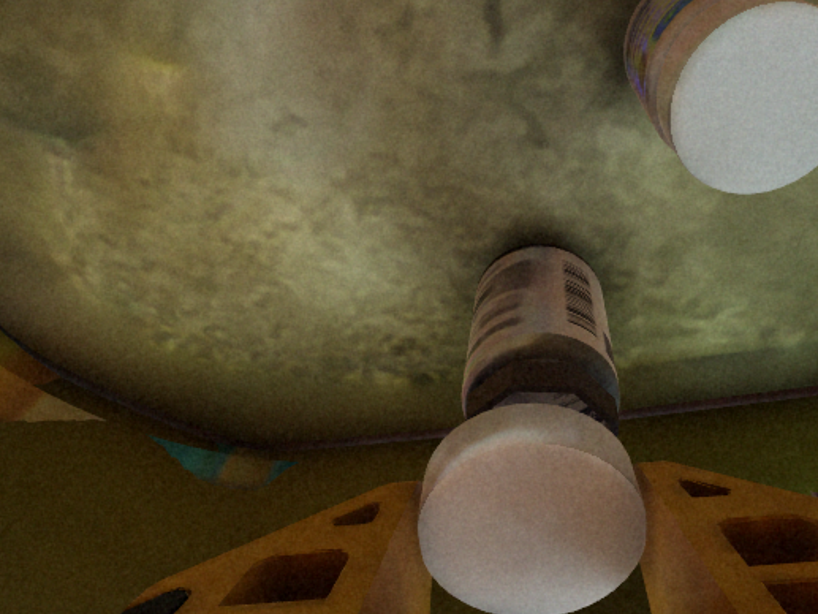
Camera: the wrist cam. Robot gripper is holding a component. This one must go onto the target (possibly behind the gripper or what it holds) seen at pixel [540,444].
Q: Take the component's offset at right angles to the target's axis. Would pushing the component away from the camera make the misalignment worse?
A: No
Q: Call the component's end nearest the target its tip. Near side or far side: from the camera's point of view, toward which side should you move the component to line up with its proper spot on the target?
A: Far side
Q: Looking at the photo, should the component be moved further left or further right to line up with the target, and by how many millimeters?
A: Further right, 2 mm
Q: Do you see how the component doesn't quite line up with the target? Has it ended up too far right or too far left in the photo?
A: It's ended up too far left.
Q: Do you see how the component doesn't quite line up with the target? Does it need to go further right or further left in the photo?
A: It needs to go further right.
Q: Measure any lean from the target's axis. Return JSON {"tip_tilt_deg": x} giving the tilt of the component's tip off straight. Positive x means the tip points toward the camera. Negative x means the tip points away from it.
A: {"tip_tilt_deg": -8}
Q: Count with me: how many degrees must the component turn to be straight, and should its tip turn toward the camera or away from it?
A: 8 degrees, toward the camera.
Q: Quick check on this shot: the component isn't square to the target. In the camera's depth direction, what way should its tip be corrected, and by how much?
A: Toward the camera, 8°
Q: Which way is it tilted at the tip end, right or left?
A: left
